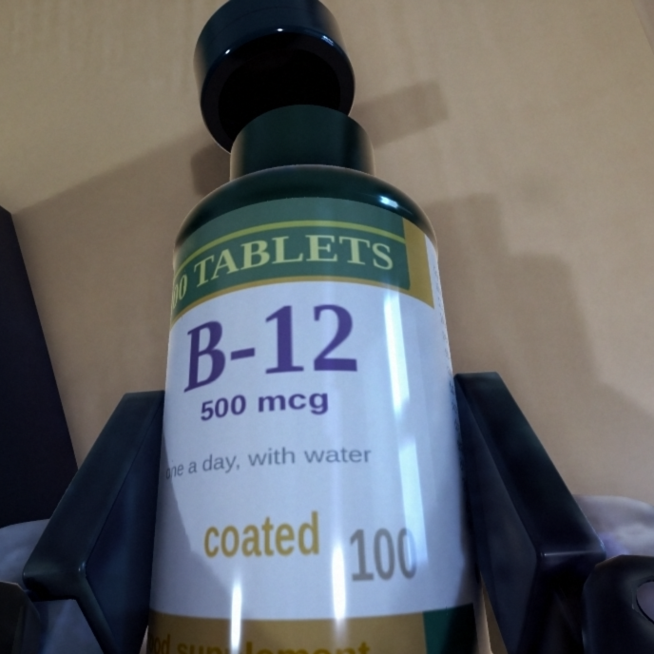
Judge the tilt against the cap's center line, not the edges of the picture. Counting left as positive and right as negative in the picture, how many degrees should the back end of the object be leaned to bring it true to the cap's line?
-10°
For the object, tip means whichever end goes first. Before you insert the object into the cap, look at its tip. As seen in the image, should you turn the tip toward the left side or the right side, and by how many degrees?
The left side, 10 degrees
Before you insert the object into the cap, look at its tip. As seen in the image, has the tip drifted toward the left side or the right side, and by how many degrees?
The right side, 10 degrees
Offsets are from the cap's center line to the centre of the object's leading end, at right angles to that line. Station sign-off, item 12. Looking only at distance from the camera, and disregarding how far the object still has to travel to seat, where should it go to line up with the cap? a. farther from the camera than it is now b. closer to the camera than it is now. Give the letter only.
a
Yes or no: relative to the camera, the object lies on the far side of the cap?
No
